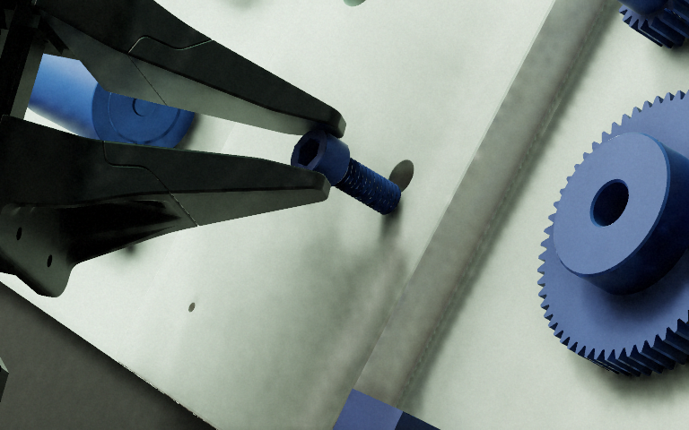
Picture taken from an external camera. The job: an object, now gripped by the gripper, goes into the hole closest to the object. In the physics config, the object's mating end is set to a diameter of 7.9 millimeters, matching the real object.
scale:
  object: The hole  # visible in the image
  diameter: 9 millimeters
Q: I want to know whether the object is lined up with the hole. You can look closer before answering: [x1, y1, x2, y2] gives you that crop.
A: [260, 120, 440, 300]
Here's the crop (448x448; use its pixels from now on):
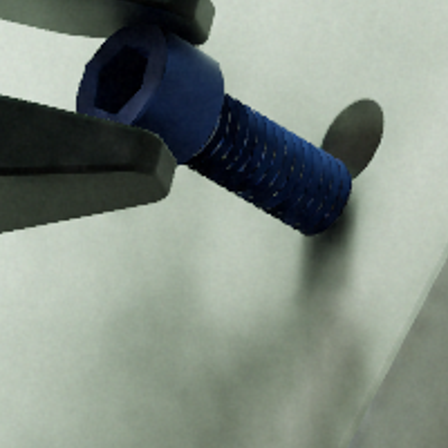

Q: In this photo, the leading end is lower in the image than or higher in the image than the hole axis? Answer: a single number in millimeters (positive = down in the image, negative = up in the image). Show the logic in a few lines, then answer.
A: Leading end at (325, 199), hole at (350, 142)
Gap along the axis ≈ 0.9 mm
Pushed straight in, it lands at (332, 203)
Its miss has a component of 62.4 px down in the image
Scale that way ≈ 10.4 px/mm
Offset = 62.4 / 10.4 = 6.0 mm
So: 6.0

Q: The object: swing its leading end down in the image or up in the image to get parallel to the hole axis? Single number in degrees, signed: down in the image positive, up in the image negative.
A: -1

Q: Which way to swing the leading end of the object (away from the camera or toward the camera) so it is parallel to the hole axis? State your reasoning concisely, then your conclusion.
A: Leading end at (325, 199)
20 mm back along its center line: (178, 113)
If it were straight, that would be at (169, 114)
The difference has a component of 7.2 px toward the camera
At about 5.68 px/mm, that's 7.2 / 5.68 = 1.3 mm
Its rear end leans asin(1.3 / 20) = 4° that way, so its leading end points away from the camera
So: toward

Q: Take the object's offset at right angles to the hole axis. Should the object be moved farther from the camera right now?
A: Yes

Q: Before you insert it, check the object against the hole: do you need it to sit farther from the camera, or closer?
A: Farther
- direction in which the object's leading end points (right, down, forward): [0.70, 0.40, 0.60]
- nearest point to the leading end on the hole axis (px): (343, 138)
